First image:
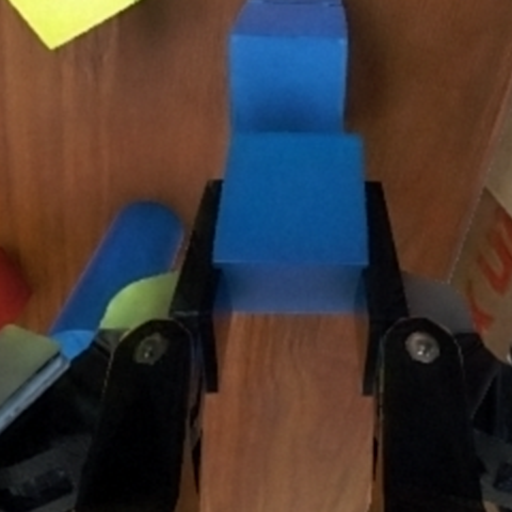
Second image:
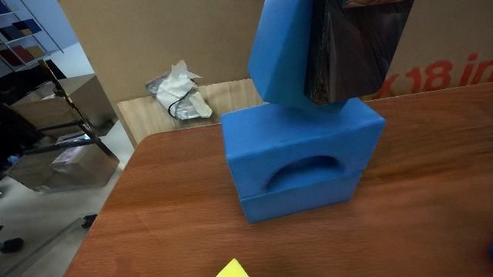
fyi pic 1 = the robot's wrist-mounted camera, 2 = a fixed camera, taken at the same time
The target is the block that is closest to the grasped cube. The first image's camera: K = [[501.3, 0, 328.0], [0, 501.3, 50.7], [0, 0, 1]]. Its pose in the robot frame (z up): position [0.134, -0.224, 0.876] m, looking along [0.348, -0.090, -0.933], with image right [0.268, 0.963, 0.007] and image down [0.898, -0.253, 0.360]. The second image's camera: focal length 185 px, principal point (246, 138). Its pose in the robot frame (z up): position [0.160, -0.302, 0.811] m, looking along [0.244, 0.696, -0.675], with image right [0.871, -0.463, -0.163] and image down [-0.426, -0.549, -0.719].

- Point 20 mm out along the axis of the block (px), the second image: (293, 70)
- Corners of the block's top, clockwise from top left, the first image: (226, 33), (349, 38), (336, 238), (232, 234)
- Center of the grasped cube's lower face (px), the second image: (288, 90)
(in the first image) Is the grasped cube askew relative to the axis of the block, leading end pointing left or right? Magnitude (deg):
Left, 3 degrees
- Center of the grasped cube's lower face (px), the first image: (296, 166)
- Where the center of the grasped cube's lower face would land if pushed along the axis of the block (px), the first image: (298, 142)
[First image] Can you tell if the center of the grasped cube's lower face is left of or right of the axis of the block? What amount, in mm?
Right, 3.0 mm
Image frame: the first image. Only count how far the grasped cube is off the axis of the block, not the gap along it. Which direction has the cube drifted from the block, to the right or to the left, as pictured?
It has drifted to the right.
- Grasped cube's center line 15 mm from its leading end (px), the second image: (306, 49)
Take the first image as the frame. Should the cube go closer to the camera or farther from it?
Farther
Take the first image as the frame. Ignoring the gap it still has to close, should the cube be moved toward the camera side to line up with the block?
No
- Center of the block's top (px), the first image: (286, 144)
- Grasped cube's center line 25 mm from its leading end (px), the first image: (292, 272)
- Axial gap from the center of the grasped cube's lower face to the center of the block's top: 10.8 mm
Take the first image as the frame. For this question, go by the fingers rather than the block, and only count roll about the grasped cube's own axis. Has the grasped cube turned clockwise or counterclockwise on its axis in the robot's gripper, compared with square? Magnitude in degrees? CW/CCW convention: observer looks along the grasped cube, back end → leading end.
Clockwise, 1 degree
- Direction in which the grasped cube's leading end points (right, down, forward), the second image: [-0.26, 0.77, 0.58]
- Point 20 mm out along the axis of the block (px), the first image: (280, 191)
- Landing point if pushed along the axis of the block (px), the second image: (288, 113)
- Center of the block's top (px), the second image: (292, 116)
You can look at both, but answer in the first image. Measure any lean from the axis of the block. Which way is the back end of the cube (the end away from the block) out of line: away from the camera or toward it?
Away from the camera
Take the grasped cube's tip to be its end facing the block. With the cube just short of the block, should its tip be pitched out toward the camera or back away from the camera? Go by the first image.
Back away from the camera
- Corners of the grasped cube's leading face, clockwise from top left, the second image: (246, 69), (305, 82), (339, 115), (261, 102)
